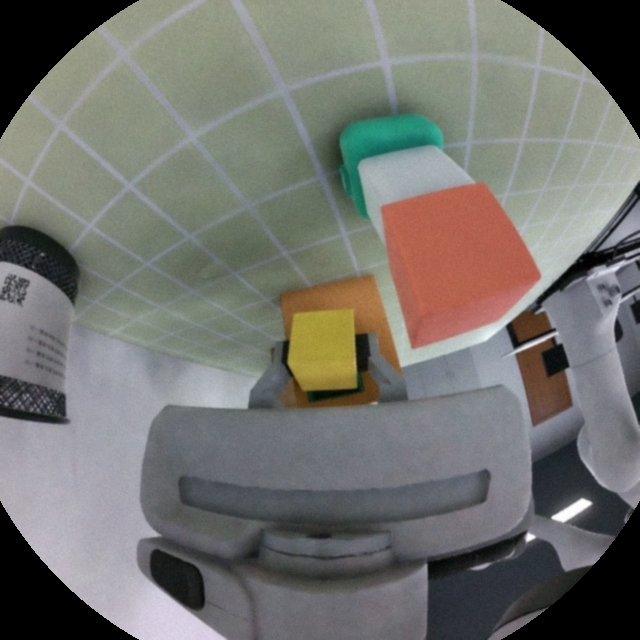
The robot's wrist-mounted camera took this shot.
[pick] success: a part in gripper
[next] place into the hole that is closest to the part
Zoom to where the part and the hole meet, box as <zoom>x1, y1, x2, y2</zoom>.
<zoom>270, 300, 400, 430</zoom>
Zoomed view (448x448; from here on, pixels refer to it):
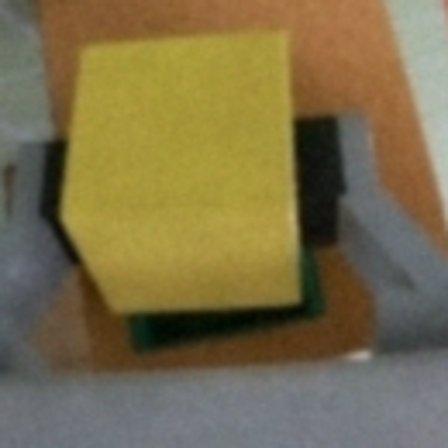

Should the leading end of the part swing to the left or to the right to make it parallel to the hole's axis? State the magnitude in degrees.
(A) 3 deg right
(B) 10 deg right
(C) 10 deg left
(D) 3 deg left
D

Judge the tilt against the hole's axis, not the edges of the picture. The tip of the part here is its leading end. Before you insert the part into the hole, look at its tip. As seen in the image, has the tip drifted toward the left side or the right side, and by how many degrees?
The right side, 3 degrees

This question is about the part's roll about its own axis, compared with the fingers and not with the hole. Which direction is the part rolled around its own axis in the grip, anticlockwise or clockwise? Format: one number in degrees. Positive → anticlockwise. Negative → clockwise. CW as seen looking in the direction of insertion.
-1

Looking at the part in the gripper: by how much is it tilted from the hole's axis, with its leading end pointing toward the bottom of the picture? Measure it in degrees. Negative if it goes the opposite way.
17

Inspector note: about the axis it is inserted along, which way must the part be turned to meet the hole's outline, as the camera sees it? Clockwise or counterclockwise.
counterclockwise

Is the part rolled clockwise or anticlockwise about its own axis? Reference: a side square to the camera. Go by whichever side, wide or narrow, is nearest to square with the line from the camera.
clockwise
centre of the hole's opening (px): (212, 243)
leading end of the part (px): (206, 227)
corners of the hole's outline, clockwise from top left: (110, 177), (281, 142), (319, 310), (140, 346)
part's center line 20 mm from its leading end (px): (192, 171)
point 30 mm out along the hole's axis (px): (202, 214)
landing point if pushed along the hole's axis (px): (211, 243)
